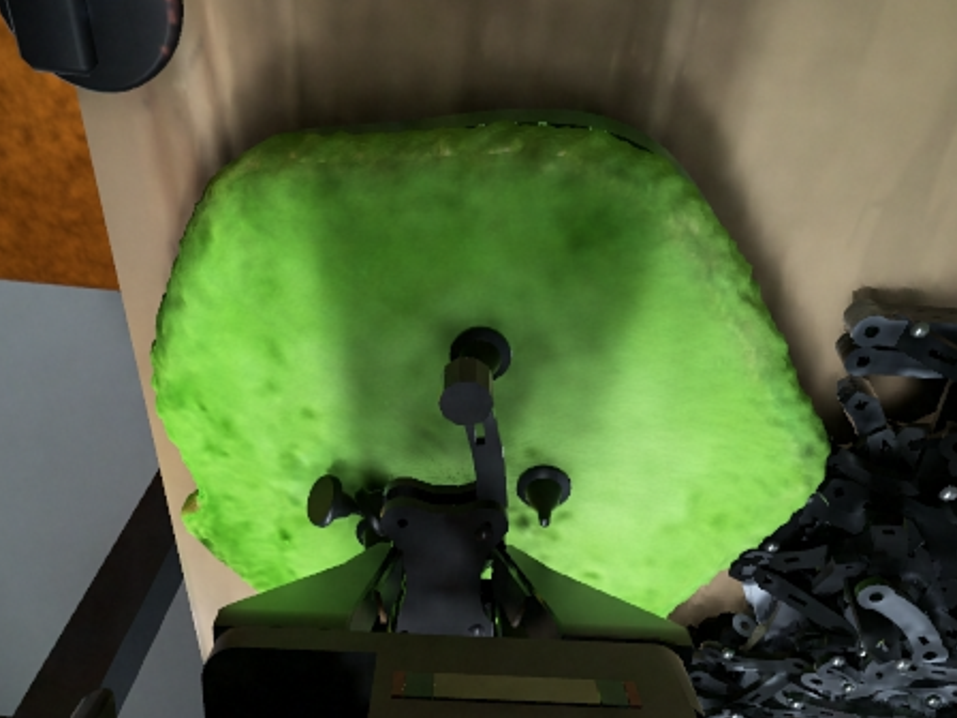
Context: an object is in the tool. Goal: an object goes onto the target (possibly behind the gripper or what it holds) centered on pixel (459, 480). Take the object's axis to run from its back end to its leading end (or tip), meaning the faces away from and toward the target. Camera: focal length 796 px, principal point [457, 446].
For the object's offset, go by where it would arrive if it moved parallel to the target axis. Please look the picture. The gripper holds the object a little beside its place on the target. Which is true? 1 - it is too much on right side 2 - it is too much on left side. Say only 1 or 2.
2
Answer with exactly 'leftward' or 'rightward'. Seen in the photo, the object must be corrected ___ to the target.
rightward
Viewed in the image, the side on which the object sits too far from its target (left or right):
Left
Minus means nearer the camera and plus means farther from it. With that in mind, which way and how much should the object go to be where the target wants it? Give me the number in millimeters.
+7.7 mm
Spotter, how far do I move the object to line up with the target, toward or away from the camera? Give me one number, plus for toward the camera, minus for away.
-7.7 mm
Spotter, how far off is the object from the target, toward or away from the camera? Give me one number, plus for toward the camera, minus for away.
+7.7 mm
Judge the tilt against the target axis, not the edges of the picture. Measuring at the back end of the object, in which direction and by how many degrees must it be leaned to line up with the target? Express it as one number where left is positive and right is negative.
+4.4°
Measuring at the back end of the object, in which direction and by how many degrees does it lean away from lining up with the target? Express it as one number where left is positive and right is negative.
-4.4°
